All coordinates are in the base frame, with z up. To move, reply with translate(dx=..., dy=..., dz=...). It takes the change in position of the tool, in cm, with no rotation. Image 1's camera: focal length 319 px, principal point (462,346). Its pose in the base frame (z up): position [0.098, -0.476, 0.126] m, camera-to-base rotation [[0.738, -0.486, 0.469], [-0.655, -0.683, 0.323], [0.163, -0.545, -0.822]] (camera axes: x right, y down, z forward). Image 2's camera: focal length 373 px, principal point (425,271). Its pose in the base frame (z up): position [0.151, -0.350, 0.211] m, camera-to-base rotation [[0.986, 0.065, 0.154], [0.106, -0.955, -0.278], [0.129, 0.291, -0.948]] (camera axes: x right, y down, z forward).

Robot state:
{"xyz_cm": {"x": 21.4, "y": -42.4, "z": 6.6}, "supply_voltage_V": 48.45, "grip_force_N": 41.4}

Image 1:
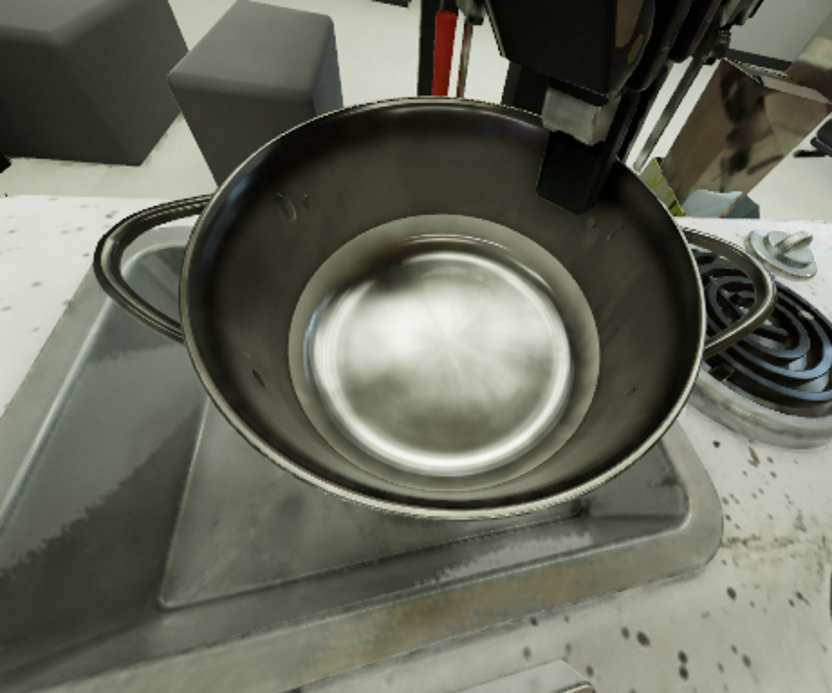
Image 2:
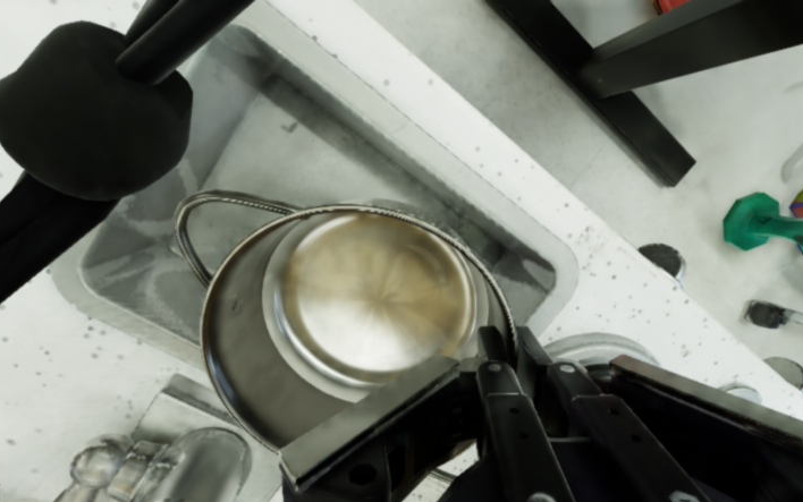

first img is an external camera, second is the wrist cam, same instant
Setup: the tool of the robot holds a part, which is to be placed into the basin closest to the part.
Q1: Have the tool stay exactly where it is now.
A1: translate(dx=0.0, dy=0.0, dz=0.0)

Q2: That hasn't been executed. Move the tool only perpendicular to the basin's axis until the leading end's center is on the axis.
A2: translate(dx=-2.3, dy=0.9, dz=0.0)
